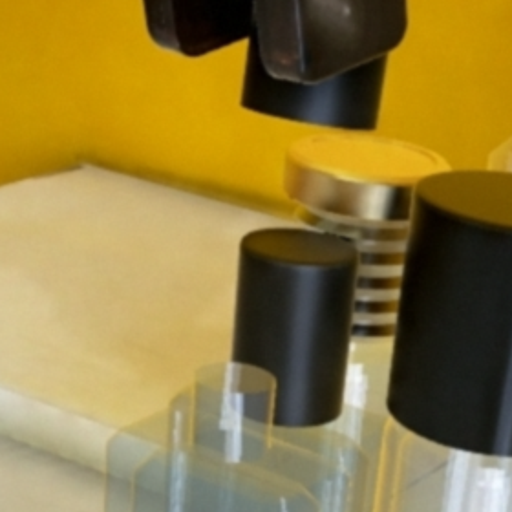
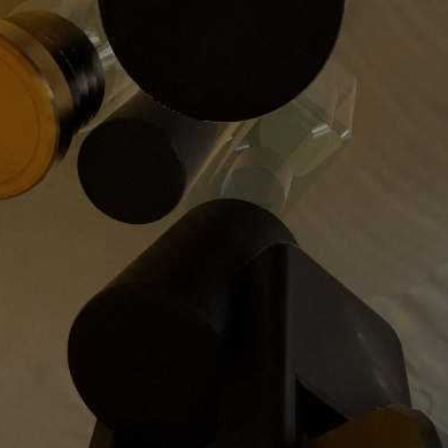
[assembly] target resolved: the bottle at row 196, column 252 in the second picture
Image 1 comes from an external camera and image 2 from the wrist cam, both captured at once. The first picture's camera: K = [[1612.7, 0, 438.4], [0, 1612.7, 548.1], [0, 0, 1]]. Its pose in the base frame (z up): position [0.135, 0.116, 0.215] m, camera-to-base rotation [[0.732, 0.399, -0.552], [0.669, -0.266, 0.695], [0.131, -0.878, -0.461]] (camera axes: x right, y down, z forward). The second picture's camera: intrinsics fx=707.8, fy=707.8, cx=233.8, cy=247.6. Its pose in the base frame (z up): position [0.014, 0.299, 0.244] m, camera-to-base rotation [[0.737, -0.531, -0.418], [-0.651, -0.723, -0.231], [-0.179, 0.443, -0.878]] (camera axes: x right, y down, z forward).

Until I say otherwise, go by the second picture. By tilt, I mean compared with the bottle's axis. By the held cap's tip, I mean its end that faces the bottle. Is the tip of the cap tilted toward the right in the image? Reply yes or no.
yes
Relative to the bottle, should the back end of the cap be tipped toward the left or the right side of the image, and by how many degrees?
Toward the right side, 8 degrees
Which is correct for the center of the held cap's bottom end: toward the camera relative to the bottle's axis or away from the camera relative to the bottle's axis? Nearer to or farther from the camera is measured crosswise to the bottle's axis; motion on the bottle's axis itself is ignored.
Toward
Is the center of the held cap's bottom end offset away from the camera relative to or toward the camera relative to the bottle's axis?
Toward
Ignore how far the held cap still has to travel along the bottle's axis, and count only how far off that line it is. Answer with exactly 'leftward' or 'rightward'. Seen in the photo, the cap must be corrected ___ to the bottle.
leftward
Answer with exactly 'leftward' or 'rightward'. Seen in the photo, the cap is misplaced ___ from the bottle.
rightward
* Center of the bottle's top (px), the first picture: (234, 377)
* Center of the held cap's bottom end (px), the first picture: (308, 116)
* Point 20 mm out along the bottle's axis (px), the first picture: (244, 251)
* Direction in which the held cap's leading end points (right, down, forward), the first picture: [-0.18, 0.93, 0.33]
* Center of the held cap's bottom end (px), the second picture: (234, 266)
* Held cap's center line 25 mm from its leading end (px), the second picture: (159, 363)
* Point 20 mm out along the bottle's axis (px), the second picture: (233, 242)
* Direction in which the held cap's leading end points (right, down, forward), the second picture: [0.31, -0.37, 0.88]
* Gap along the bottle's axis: 41.6 mm
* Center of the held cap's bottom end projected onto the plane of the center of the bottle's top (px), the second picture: (274, 162)
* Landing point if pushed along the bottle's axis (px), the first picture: (283, 391)
